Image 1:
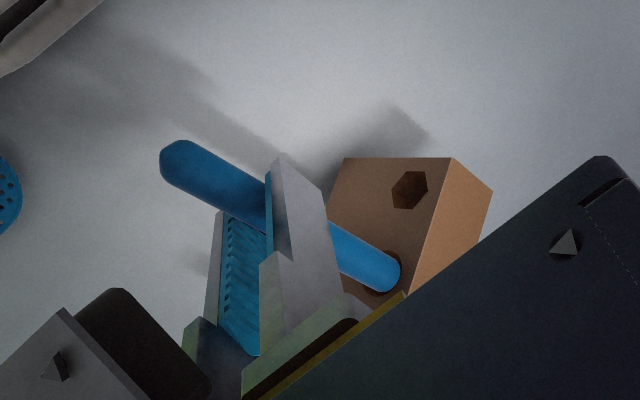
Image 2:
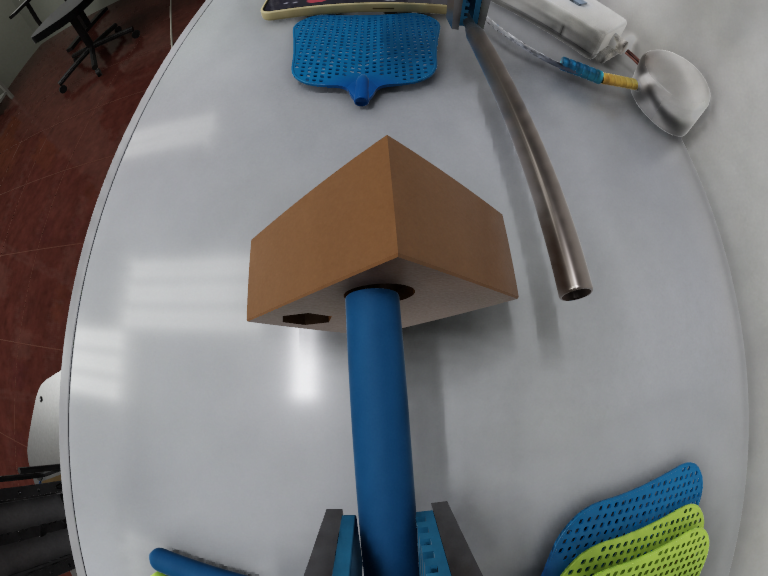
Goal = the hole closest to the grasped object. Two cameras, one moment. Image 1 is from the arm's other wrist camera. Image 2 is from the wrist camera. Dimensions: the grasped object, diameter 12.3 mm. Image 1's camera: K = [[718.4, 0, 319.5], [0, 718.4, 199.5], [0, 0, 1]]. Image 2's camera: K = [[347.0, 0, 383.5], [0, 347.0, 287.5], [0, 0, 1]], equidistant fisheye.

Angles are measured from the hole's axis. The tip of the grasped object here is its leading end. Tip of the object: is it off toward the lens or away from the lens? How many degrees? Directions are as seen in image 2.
Away from the lens, 2°

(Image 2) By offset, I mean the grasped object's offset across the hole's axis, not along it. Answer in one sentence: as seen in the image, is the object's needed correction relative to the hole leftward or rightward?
Its needed correction is rightward.

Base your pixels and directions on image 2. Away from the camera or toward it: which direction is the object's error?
Toward the camera.
